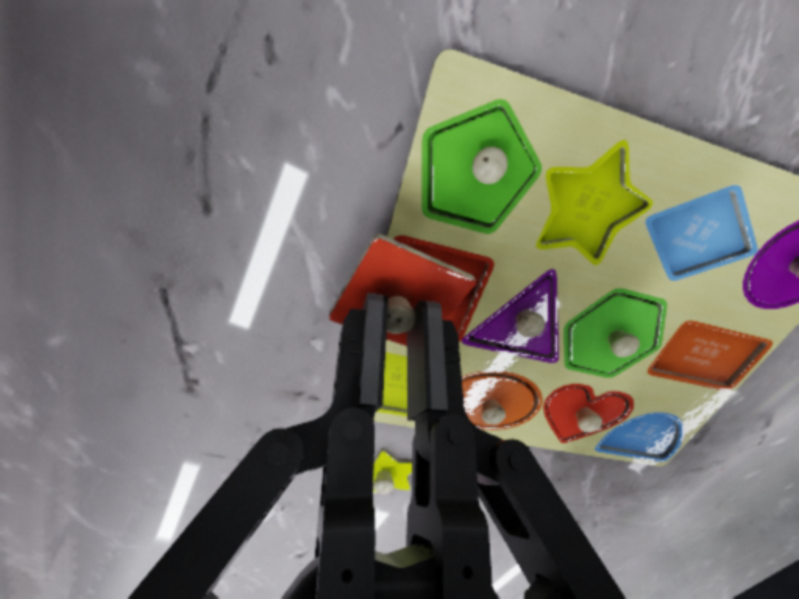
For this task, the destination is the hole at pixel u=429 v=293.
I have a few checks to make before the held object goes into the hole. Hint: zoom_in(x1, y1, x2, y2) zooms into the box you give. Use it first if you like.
zoom_in(240, 90, 550, 400)
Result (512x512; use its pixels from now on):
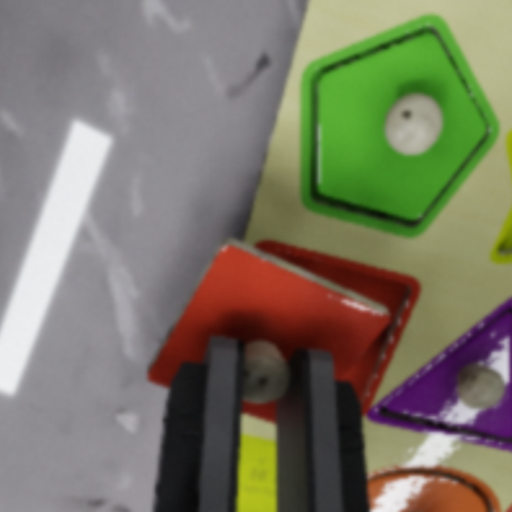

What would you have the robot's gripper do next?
Swing the held object's back end 2 degrees to the right and 13 degrees nearer to the camera, pivoting on its leading end. Twist it 13 degrees anticlockwise, as seen from its back end. Shift the held object 13 mm to the right and 17 mm further from the camera. Then push it straight in.

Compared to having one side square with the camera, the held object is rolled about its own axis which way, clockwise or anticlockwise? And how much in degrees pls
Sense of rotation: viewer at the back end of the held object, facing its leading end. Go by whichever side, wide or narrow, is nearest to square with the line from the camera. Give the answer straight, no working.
34 degrees clockwise

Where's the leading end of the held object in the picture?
[264, 340]

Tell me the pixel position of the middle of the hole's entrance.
[314, 337]

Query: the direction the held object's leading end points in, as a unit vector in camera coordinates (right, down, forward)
[-0.06, -0.65, 0.76]

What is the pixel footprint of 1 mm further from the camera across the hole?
3.1

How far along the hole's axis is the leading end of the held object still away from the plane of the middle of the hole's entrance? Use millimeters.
28 mm

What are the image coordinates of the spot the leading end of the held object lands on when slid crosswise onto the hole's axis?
[329, 389]

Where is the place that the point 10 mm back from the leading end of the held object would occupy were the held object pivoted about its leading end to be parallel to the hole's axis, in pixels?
[266, 362]

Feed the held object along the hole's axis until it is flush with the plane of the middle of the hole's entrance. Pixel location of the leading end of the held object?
[258, 293]
